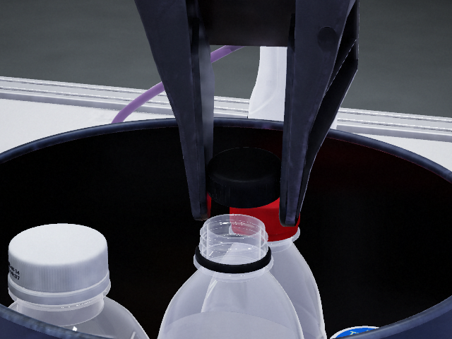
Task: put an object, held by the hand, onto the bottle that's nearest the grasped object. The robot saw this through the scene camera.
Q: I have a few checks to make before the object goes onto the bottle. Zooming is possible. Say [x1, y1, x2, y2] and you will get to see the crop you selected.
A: [170, 80, 340, 250]
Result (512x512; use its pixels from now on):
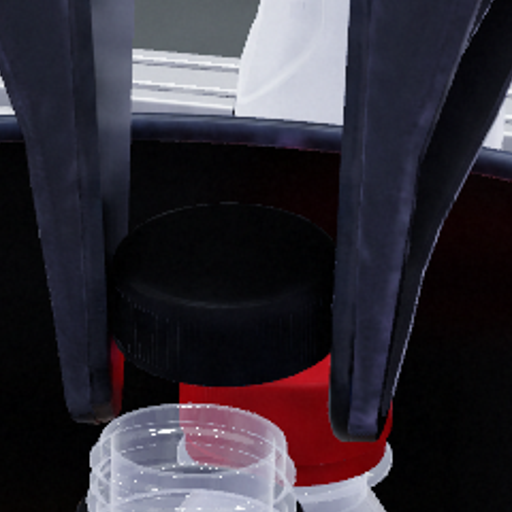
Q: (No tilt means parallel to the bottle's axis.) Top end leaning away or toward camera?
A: toward
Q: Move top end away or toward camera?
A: away
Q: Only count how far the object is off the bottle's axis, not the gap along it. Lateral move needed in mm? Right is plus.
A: -4.3 mm
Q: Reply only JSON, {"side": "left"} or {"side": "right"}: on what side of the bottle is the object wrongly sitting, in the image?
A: {"side": "right"}
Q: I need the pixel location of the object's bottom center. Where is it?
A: (227, 329)
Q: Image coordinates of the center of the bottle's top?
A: (192, 438)
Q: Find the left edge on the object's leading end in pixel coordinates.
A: (112, 330)
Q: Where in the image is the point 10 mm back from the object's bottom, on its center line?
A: (226, 262)
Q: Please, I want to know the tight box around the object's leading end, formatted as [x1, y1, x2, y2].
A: [112, 273, 341, 387]
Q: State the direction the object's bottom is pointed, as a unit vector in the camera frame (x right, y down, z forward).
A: [0.03, 0.87, 0.49]
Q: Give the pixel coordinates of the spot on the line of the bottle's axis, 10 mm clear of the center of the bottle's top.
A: (194, 369)
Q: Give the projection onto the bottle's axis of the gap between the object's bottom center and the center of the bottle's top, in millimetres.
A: 15.2
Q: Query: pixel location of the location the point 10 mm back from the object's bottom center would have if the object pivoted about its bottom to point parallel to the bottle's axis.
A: (229, 258)
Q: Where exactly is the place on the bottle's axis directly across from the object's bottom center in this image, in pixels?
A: (194, 333)
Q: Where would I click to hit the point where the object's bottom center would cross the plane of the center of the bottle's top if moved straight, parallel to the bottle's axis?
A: (225, 434)
